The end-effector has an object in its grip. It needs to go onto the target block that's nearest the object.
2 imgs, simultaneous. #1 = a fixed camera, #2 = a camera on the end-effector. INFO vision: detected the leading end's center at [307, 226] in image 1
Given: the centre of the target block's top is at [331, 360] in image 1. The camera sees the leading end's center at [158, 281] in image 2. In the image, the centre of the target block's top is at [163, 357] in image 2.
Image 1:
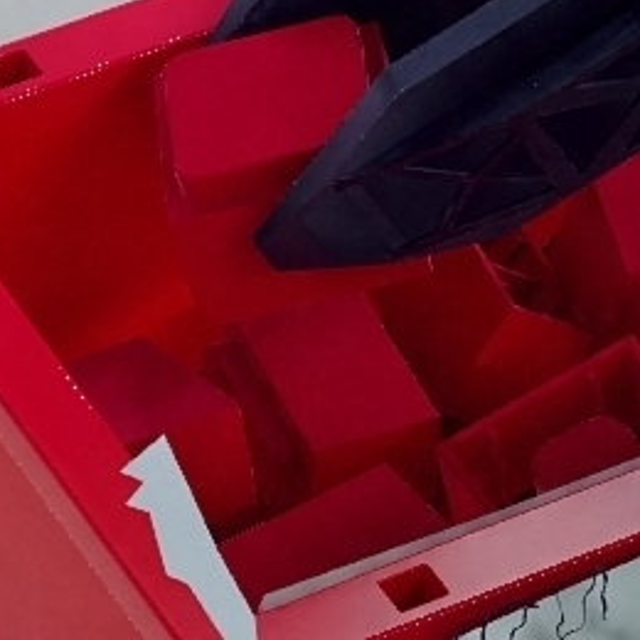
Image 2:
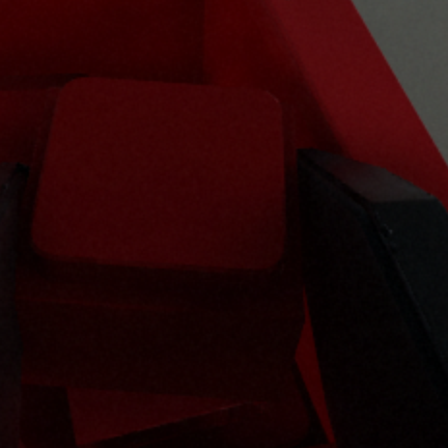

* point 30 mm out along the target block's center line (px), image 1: [335, 195]
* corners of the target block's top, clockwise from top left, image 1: [222, 304], [350, 269], [441, 416], [311, 454]
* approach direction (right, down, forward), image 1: [-0.01, 0.75, 0.67]
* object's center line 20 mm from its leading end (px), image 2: [163, 183]
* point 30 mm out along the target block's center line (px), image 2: [155, 296]
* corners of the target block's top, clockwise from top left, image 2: [53, 322], [244, 275], [280, 394], [75, 446]
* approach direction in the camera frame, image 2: [0.03, 0.48, 0.87]
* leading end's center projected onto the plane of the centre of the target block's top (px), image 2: [164, 333]
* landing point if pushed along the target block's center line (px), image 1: [304, 362]
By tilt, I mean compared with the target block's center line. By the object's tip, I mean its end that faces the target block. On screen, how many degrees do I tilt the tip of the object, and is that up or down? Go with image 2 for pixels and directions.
14°, up
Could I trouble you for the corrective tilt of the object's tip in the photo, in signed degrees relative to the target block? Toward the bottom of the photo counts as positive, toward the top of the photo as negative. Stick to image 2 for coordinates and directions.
-14°
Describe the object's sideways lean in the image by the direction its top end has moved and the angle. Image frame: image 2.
Right, 4°
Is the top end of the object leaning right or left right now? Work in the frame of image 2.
Right
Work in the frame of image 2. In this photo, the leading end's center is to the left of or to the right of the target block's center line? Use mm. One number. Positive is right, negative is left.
0
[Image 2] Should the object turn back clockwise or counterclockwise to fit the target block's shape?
counterclockwise
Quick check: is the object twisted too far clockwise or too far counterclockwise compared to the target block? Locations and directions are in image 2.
clockwise
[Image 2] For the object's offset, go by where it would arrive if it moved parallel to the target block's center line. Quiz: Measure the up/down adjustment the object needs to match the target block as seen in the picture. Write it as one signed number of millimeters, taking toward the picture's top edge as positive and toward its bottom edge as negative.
-4 mm
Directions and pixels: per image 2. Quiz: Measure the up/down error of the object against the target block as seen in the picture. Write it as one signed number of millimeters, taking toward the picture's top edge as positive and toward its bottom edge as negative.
+4 mm
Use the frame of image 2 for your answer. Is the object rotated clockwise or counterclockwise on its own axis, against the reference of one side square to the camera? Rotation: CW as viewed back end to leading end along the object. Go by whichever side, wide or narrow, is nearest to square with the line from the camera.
clockwise
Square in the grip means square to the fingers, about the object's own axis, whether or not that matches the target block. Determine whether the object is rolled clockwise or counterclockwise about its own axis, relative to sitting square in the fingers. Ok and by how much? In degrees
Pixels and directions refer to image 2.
clockwise, 8°
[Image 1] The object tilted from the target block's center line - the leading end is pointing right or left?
right
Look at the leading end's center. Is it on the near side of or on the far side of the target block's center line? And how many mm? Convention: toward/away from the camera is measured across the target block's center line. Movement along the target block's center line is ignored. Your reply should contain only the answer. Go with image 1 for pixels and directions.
near side, 1 mm
